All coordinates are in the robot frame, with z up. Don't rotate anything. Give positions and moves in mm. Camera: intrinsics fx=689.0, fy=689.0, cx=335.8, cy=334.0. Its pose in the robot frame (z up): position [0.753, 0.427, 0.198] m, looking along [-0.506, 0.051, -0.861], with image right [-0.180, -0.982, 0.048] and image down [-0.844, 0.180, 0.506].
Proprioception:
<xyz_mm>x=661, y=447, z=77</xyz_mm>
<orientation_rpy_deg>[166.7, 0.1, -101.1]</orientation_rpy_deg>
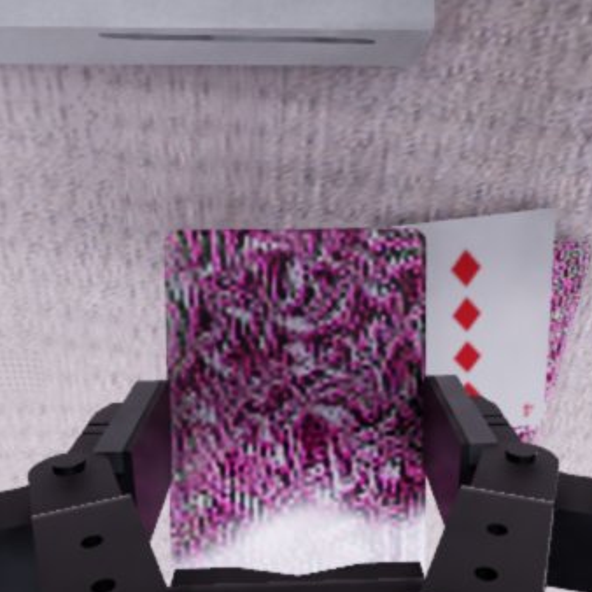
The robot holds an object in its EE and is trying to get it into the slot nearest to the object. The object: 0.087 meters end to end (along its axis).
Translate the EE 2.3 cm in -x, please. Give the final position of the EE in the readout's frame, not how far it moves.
x=638, y=447, z=77
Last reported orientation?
[166.7, 0.1, -101.1]
